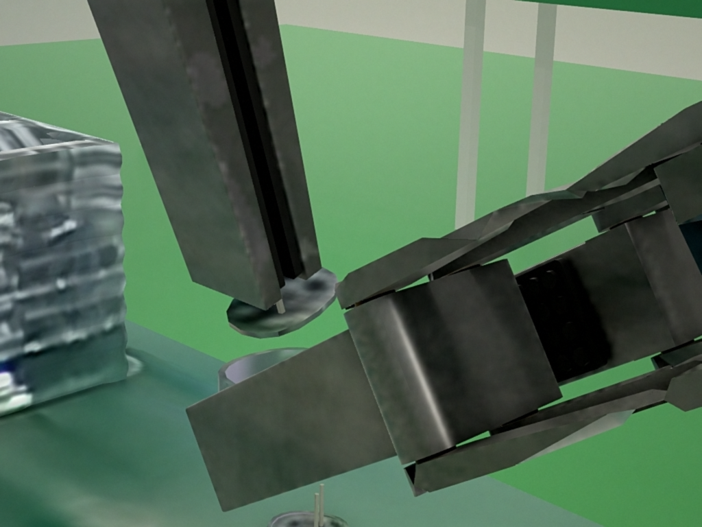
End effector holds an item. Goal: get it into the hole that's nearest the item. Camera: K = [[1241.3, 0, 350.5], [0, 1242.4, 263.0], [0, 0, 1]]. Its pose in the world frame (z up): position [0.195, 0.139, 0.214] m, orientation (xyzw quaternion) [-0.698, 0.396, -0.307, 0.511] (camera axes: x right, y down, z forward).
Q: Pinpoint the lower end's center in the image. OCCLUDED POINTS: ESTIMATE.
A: (283, 302)
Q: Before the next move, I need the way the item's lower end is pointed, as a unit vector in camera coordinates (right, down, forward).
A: [0.19, 0.83, 0.53]
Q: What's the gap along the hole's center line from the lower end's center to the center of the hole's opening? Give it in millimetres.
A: 15 mm
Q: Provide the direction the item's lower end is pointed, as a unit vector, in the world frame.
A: [0.34, -0.05, -0.94]
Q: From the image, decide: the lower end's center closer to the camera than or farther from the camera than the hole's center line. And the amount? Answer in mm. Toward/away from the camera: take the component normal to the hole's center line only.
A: 0 mm
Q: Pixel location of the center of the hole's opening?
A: (283, 370)
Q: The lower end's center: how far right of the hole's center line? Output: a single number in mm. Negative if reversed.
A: 0
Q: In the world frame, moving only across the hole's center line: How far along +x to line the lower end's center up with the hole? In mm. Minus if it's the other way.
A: 0
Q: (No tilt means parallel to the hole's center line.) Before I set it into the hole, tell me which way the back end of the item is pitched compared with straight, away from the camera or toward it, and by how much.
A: Toward the camera by 15°
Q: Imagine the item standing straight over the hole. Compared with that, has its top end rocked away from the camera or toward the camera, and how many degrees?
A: Toward the camera, 15 degrees.
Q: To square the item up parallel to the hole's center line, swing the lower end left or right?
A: Left
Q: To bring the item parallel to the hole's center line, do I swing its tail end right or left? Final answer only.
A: Right
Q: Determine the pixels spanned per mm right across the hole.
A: 4.9
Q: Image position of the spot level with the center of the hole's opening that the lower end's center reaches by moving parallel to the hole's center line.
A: (283, 370)
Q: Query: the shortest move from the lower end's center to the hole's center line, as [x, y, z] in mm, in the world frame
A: [0.0, -0.1, 0.0]
